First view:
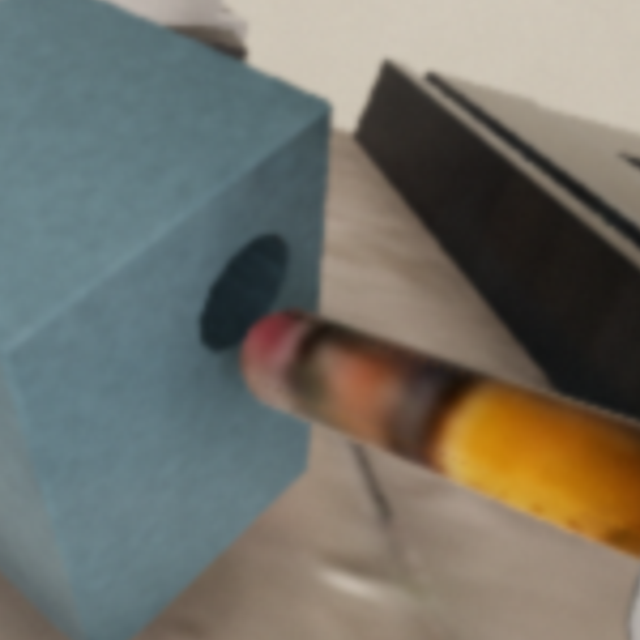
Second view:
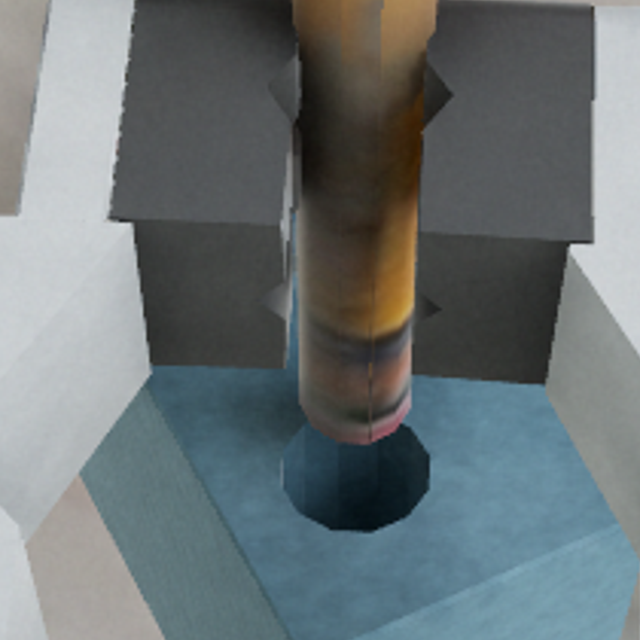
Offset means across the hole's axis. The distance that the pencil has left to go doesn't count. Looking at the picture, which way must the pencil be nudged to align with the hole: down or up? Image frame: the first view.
Up

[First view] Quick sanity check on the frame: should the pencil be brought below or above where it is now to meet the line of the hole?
Above

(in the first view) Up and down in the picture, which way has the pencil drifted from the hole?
Down

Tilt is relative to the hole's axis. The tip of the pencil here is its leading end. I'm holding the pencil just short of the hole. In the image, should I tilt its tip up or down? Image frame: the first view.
Up

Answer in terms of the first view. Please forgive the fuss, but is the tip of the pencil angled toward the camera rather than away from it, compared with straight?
No

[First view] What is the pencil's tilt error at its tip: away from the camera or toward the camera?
The tip is off by 7° away from the camera.

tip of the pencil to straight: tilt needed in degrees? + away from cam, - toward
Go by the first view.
-7°

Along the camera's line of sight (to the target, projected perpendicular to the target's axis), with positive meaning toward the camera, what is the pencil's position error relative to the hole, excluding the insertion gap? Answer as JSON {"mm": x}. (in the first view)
{"mm": -1.8}
